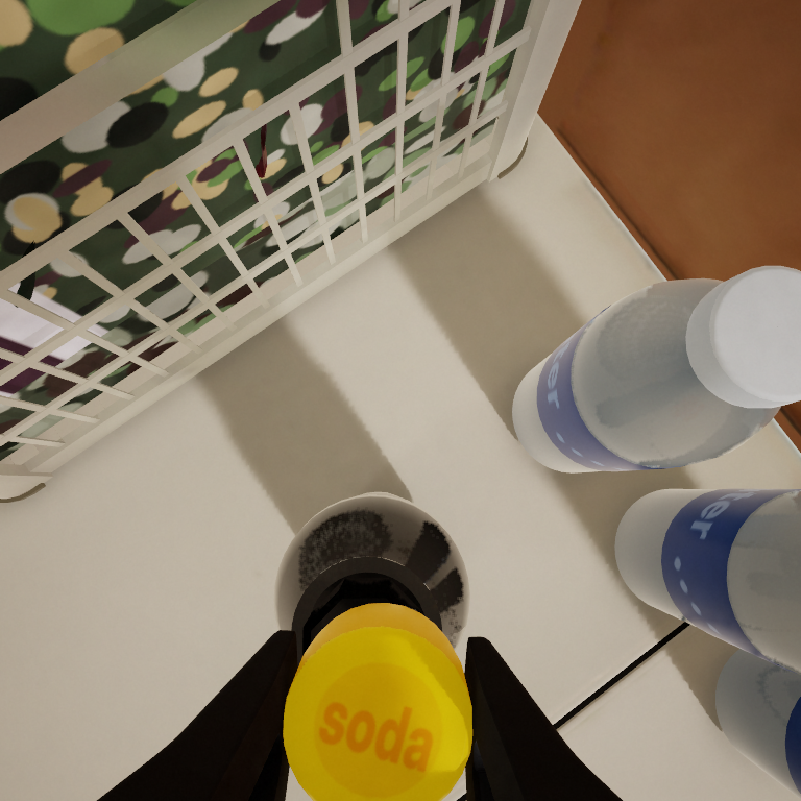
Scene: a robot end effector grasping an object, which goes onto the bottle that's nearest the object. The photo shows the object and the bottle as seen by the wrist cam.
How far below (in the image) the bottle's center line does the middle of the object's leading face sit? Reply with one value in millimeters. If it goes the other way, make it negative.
4.7

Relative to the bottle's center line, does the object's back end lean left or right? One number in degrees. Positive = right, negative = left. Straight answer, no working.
-1

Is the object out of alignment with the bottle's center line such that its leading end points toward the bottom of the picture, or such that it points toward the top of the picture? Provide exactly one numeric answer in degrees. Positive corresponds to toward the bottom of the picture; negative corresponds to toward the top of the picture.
-1

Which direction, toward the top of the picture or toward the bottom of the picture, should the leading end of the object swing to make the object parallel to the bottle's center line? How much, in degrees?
1 deg down

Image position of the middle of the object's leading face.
x=381, y=685

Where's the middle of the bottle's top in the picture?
x=364, y=653

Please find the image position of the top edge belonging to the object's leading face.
x=381, y=601

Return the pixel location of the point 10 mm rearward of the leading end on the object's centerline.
x=379, y=706

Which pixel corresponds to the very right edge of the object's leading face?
x=462, y=685

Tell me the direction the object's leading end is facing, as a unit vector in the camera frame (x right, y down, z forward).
[-0.01, 0.11, 0.99]

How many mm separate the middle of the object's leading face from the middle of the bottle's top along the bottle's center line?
Unclear when looking along the axis: about 0 to 10 mm. A side view would settle it.

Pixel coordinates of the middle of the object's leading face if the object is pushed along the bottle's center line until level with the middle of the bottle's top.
x=381, y=681
